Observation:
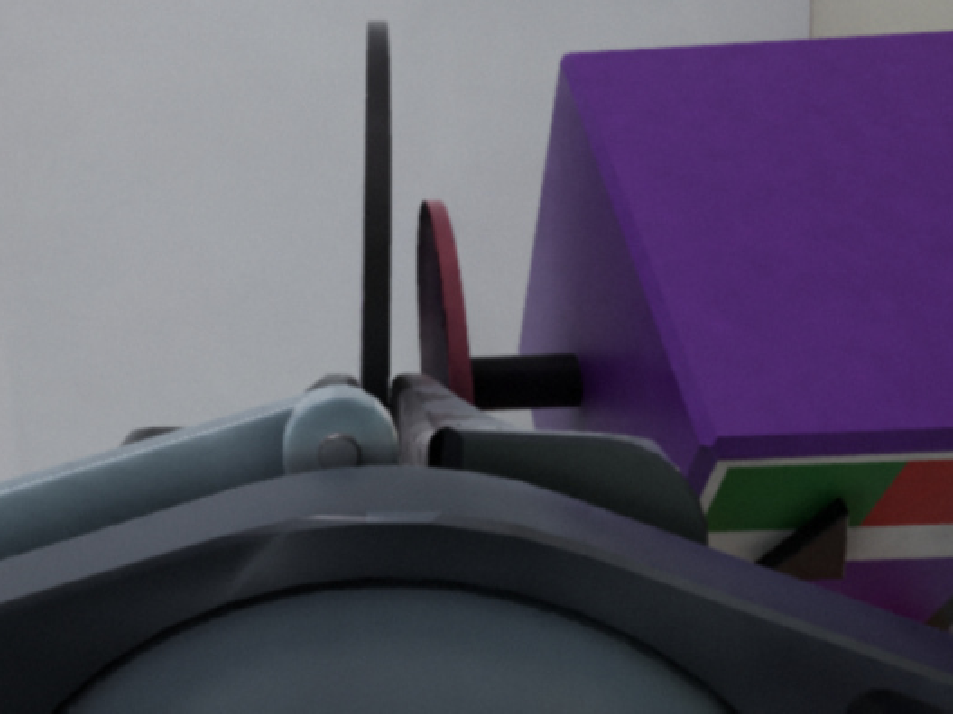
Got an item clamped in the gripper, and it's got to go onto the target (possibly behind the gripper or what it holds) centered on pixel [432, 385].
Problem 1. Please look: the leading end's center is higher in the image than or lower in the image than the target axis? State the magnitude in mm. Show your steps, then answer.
Leading end at (378, 354), target at (432, 385)
Gap along the axis ≈ 11.9 mm
Pushed straight on, it lands at (430, 352)
Its miss has a component of 33.9 px toward the top of the picture
Scale that way ≈ 4.5 px/mm
Offset = 33.9 / 4.5 = 7.5 mm
Final answer: 7.5 mm higher
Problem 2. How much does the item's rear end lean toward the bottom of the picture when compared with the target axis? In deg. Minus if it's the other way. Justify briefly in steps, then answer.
Leading end at (378, 354)
10 mm back along its center line: (334, 353)
If it were straight, that would be at (334, 356)
The difference has a component of 3.1 px toward the top of the picture
At about 4.44 px/mm, that's 3.1 / 4.44 = 0.7 mm
Its rear end leans asin(0.7 / 10) = 4° that way, so its leading end points toward the bottom of the picture
Final answer: -4
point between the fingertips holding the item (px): (374, 440)
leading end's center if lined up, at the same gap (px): (380, 388)
